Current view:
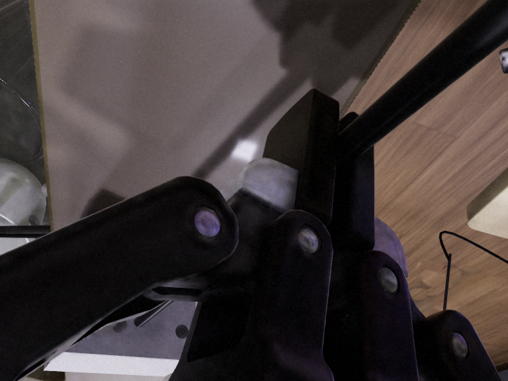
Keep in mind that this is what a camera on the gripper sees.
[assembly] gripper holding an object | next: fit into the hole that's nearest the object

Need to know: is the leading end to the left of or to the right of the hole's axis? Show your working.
Leading end at [138, 322], hole at [119, 325]
Gap along the axis ≈ 4.6 mm
Pushed straight in, it lands at [134, 325]
Its miss has a component of 14.7 px to the right
Scale that way ≈ 2.52 px/mm
Offset = 14.7 / 2.52 = 5.8 mm
Final answer: right

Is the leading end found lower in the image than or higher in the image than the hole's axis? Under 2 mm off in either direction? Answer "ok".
ok

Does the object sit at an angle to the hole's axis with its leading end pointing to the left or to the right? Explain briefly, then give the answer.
Leading end at [138, 322]
50 mm back along its center line: [198, 271]
If it were straight, that would be at [188, 279]
The difference has a component of 9.8 px to the right
At about 3.0 px/mm, that's 9.8 / 3.0 = 3.3 mm
Its tail end leans asin(3.3 / 50) = 4° that way, so its leading end points to the left
Final answer: left

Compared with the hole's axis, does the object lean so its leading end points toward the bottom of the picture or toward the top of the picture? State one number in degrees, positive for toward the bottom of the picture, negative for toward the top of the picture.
4
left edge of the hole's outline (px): [112, 324]
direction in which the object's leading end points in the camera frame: [-0.55, 0.52, 0.66]
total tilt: 5°
